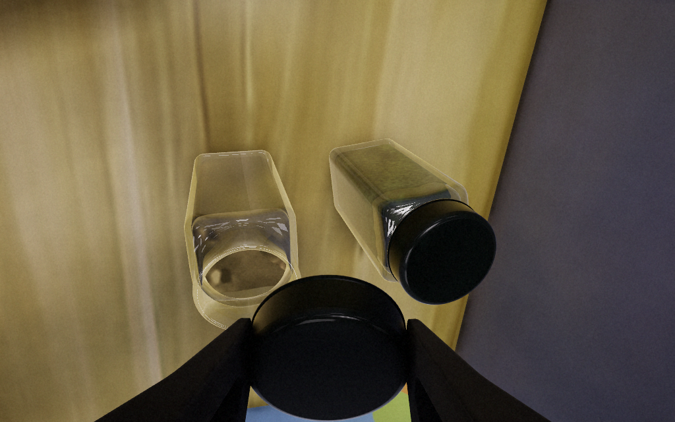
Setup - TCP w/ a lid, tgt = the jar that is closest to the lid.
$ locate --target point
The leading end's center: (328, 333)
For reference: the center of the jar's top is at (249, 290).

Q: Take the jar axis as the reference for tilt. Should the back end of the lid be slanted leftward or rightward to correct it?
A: It should be slanted rightward.
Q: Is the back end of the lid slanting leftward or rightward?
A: It slants leftward.
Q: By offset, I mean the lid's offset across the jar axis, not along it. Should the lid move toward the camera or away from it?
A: away
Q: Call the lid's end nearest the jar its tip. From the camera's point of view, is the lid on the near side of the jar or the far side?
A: The near side.
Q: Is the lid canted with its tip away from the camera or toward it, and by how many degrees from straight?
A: Tip toward the camera, 4°
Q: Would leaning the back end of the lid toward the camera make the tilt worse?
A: No
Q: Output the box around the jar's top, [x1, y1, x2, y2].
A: [192, 243, 302, 332]
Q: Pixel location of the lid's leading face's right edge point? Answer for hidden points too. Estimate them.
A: (405, 326)
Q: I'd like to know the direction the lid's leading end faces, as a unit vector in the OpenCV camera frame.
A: [-0.02, -0.51, 0.86]
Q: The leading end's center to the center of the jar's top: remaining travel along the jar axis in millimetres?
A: 34.1 mm
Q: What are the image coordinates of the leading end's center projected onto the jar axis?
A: (257, 362)
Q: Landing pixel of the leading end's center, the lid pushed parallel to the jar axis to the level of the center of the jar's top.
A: (305, 269)
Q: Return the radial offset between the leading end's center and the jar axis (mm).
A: 20.9
